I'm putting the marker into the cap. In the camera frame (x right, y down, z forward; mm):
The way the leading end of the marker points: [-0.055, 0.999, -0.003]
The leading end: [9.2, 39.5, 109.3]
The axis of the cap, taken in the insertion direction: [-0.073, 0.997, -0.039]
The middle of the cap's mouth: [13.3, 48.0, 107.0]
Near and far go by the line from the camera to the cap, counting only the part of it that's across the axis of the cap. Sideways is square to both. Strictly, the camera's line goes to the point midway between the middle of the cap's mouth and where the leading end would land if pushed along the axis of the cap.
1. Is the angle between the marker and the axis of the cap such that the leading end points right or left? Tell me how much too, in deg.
Right, 0.8 deg
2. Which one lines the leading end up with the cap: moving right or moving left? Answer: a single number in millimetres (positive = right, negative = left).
4.9
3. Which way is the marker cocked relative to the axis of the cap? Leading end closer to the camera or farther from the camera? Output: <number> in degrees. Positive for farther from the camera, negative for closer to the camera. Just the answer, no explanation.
2.2
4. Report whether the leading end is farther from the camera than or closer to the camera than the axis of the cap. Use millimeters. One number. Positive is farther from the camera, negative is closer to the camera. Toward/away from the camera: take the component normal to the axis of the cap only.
1.4
